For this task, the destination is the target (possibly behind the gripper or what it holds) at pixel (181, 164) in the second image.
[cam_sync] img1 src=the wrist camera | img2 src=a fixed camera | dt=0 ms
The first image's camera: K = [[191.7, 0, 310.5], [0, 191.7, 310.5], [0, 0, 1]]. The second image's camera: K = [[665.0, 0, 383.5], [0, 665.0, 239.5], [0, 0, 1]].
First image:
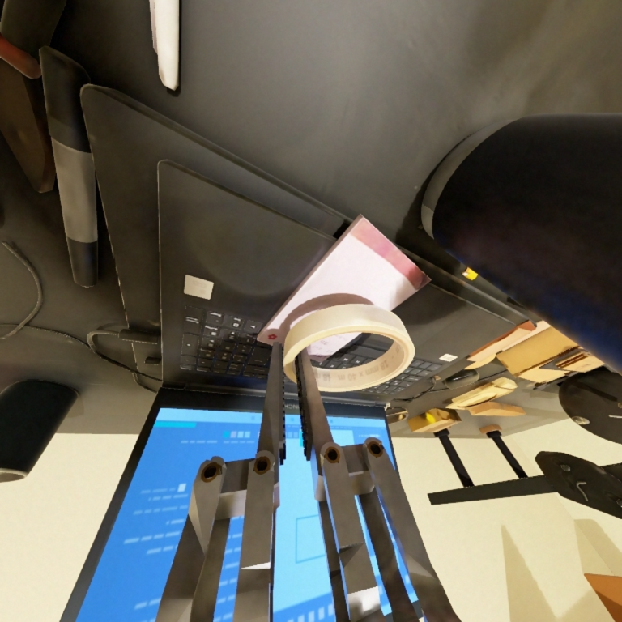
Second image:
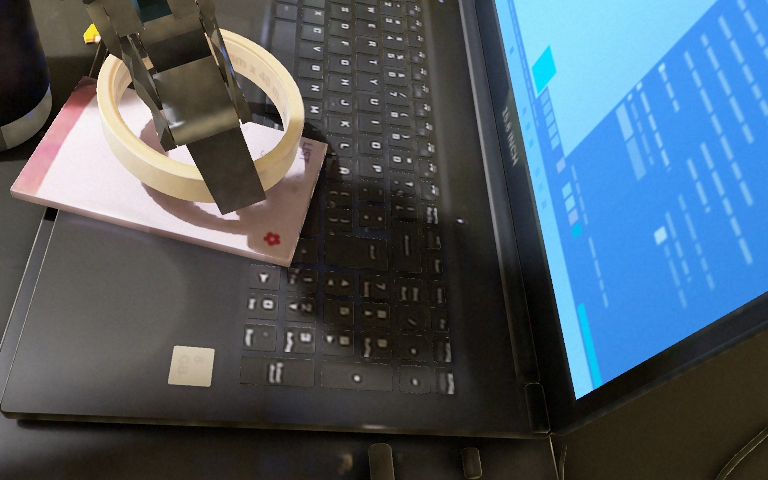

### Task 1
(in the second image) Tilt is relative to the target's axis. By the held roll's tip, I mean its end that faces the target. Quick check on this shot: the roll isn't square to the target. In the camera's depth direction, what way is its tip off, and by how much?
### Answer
Away from the camera, 5°
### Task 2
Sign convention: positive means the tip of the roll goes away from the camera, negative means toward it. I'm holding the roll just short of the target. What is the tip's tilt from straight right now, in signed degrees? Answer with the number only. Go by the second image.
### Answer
5
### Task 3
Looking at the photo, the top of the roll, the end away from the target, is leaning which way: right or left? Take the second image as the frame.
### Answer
right
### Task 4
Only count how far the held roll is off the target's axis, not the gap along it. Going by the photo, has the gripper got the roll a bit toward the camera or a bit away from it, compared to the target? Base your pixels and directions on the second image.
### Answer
A bit away from the camera, 5.5 mm.
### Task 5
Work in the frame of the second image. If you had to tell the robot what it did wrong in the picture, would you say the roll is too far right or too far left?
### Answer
I'd say it's too far right.
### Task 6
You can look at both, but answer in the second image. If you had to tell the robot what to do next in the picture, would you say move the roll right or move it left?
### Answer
I'd say move it left.
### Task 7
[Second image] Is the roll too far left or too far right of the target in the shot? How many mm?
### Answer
Right, 11.1 mm
